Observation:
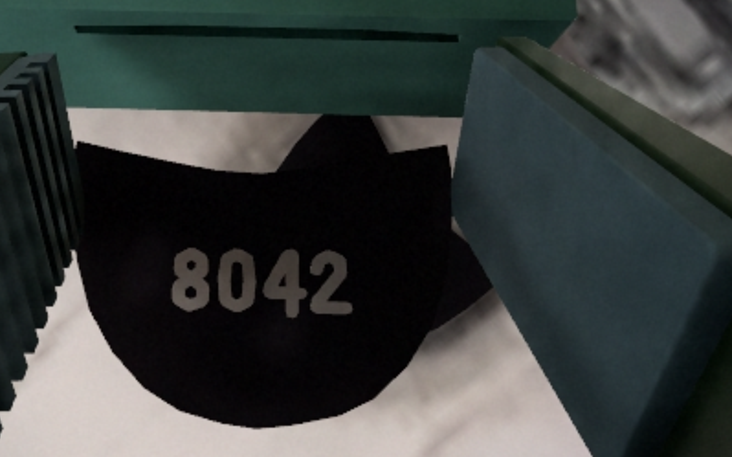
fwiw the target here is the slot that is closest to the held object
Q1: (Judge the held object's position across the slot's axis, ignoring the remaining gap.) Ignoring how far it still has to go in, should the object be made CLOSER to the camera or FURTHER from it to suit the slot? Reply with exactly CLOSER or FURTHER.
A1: CLOSER

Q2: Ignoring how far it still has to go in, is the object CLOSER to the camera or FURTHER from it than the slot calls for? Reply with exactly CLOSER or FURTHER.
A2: FURTHER

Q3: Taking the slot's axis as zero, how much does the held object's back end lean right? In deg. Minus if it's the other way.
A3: 0

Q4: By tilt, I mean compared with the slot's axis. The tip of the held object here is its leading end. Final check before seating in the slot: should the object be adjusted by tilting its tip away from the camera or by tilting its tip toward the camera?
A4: It should be adjusted by tilting its tip 9° away from the camera.

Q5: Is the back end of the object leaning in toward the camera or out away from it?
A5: away

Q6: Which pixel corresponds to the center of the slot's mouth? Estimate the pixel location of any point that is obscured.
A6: [266, 32]

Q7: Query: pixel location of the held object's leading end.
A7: [261, 140]

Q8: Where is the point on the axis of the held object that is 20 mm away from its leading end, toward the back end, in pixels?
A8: [258, 281]

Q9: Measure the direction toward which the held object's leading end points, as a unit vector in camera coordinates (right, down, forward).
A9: [0.03, -1.00, 0.07]

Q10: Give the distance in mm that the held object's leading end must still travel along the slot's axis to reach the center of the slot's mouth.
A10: 14 mm

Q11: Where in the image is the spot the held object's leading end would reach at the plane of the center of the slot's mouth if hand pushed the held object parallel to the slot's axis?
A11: [264, 49]

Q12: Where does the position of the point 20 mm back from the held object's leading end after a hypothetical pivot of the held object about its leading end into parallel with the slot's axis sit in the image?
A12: [257, 279]

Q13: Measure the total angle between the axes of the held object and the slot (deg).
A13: 9
